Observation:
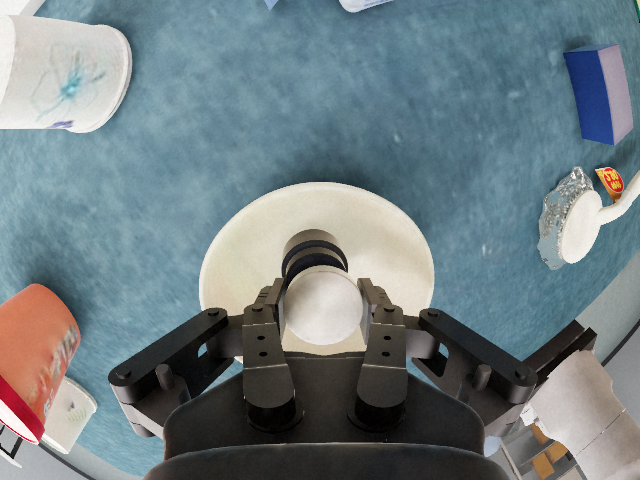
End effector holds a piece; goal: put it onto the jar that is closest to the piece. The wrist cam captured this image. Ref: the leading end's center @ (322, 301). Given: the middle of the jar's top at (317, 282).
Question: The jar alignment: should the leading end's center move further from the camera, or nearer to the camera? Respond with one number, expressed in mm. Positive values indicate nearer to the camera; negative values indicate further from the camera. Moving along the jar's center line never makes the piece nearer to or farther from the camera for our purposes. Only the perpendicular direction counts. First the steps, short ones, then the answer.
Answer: Leading end at (322, 301), jar at (317, 282)
Gap along the axis ≈ 9.7 mm
Pushed straight on, it lands at (321, 291)
Its miss has a component of 9.2 px further from the camera
Scale that way ≈ 1.49 px/mm
Offset = 9.2 / 1.49 = 6.2 mm
=> 6.2
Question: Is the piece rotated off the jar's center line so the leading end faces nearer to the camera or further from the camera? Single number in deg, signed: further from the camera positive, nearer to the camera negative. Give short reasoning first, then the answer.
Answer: If it were straight, the piece would be seen about 37° from end-on
It's seen about 21° from end-on
Its back end leans 37 - 21 = 16° nearer to the camera, so its leading end points further from the camera
=> 16
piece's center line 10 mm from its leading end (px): (323, 308)
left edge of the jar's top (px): (286, 287)
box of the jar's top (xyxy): [286, 255, 347, 307]
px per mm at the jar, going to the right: 1.8
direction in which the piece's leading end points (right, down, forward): [0.00, -0.14, 0.99]
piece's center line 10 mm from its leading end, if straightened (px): (325, 312)
